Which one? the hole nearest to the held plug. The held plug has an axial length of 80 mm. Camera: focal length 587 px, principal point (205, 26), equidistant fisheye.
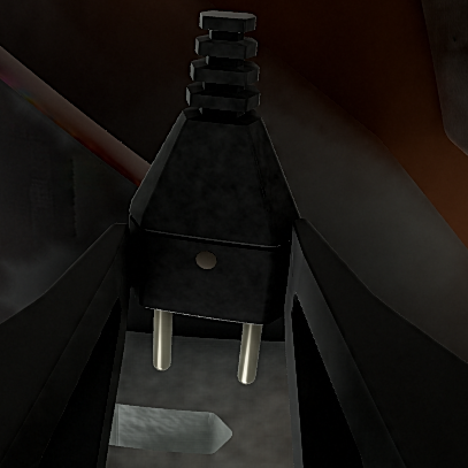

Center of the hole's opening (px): (161, 429)
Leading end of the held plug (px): (203, 375)
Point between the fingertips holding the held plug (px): (208, 244)
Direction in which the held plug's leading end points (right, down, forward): [-0.06, 0.99, 0.13]

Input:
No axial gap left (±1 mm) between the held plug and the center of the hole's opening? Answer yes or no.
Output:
No
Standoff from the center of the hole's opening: 22 mm
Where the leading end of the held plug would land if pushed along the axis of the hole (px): (197, 438)
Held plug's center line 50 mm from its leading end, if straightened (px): (221, 175)

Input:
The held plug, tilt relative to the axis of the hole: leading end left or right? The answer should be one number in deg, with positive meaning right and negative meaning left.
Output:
1

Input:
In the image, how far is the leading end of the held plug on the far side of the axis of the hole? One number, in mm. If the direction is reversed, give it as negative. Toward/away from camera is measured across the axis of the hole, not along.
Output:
-3

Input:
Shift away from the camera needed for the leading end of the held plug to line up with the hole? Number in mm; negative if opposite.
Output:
3
